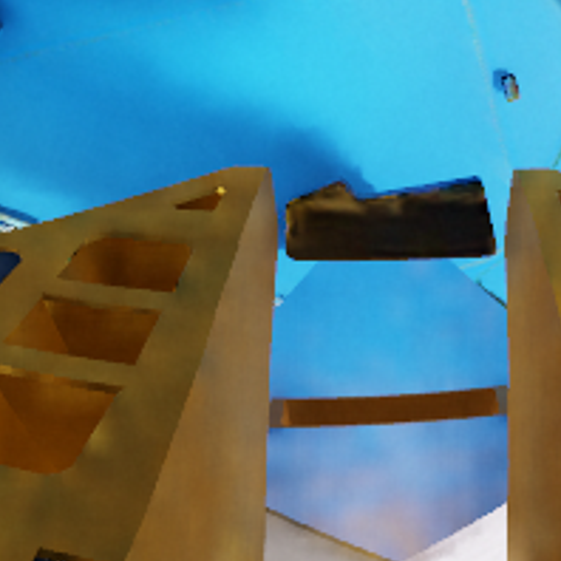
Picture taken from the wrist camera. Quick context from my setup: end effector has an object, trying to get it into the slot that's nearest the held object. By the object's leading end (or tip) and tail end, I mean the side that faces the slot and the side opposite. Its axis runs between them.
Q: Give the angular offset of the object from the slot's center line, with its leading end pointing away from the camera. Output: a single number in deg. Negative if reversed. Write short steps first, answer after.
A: If it were straight, the object would be seen about 52° from end-on
It's seen about 60° from end-on
Its tail end leans 60 - 52 = 8° further from the camera, so its leading end points nearer to the camera
So: -8

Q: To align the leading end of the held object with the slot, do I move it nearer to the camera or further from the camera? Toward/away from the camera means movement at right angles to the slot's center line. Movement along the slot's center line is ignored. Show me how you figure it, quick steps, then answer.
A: Leading end at [391, 257], slot at [390, 409]
Gap along the axis ≈ 24.5 mm
Pushed straight in, it lands at [397, 384]
Its miss has a component of 25.0 px further from the camera
Scale that way ≈ 4.95 px/mm
Offset = 25.0 / 4.95 = 5.1 mm
So: nearer

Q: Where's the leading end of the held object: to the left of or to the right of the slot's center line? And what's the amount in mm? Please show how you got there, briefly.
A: Leading end at [391, 257], slot at [390, 409]
Gap along the axis ≈ 24.5 mm
Pushed straight in, it lands at [397, 384]
Its miss has a component of 9.0 px to the right
Scale that way ≈ 7.12 px/mm
Offset = 9.0 / 7.12 = 1.3 mm
So: right, 1.3 mm

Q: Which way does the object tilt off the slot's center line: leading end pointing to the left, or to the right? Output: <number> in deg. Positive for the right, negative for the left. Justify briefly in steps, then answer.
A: Leading end at [391, 257]
10 mm back along its center line: [390, 188]
If it were straight, that would be at [388, 194]
The difference has a component of 1.5 px to the right
At about 8.2 px/mm, that's 1.5 / 8.2 = 0.2 mm
Its tail end leans asin(0.2 / 10) = 1° that way, so its leading end points to the left
So: -1
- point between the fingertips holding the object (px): [392, 192]
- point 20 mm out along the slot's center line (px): [384, 309]
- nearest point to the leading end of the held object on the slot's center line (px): [383, 282]
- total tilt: 8°
